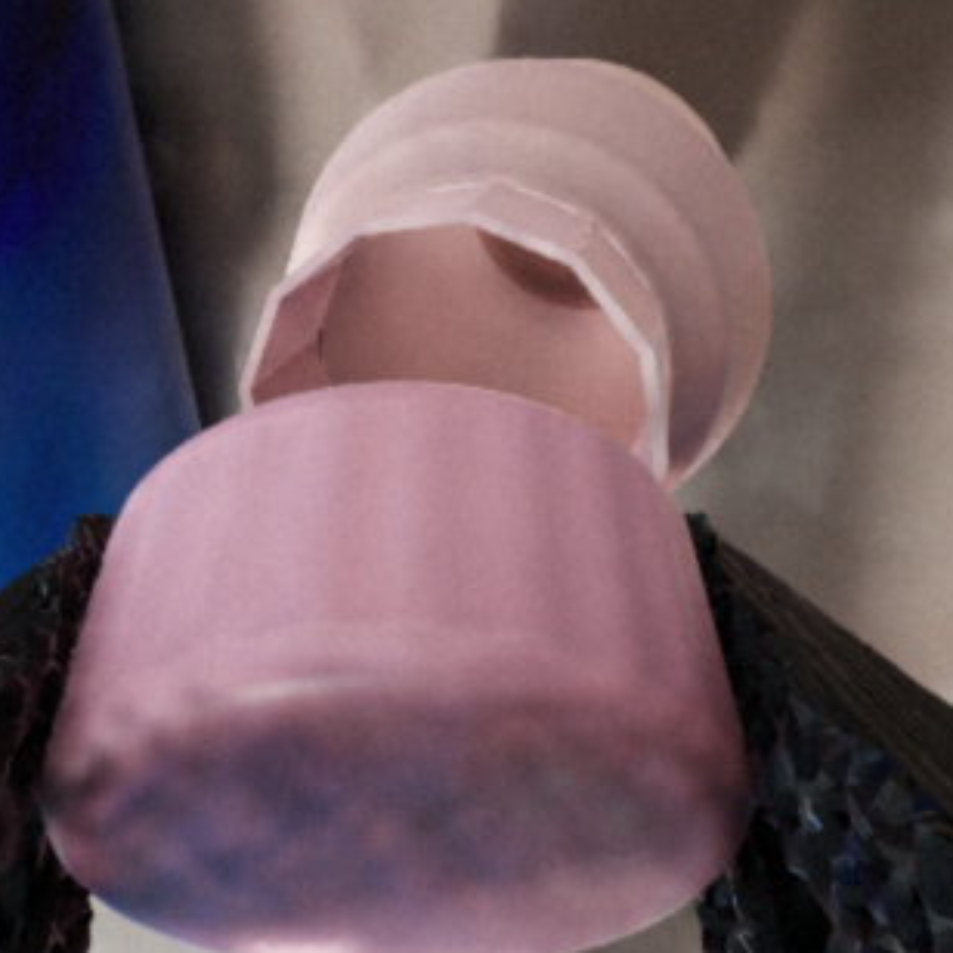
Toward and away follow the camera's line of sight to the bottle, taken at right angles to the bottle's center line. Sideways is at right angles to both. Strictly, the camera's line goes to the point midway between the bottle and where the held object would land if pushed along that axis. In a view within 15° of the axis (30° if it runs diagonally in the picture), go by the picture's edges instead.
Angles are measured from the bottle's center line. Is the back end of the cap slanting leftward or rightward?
It slants rightward.
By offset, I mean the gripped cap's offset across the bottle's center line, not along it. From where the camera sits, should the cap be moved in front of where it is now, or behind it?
in front
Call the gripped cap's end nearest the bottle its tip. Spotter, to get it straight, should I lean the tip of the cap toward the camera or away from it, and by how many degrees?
Away from the camera, 18°
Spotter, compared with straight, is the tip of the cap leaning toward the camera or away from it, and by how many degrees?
Toward the camera, 18°
